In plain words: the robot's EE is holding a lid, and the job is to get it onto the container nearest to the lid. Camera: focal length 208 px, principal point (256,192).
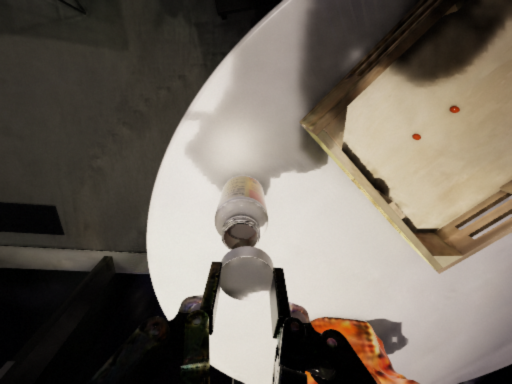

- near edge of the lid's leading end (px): (247,246)
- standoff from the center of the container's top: 41.4 mm
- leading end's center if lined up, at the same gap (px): (239,273)
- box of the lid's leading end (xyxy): [220, 246, 273, 289]
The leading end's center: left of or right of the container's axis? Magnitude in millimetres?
right, 5.7 mm
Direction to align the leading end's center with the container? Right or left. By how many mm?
left, 5.7 mm
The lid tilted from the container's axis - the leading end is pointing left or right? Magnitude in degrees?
right, 1 degree
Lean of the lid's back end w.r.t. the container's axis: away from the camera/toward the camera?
toward
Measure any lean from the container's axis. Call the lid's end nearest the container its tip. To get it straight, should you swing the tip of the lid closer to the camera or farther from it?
closer
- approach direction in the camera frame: [-0.03, -0.43, 0.90]
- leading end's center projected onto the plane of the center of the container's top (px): (247,234)
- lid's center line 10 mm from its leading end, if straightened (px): (246,279)
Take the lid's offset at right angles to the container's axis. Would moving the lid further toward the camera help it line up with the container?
No
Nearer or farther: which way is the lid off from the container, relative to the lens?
Nearer
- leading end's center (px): (246,268)
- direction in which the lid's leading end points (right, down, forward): [-0.02, -0.36, 0.93]
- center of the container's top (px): (240,238)
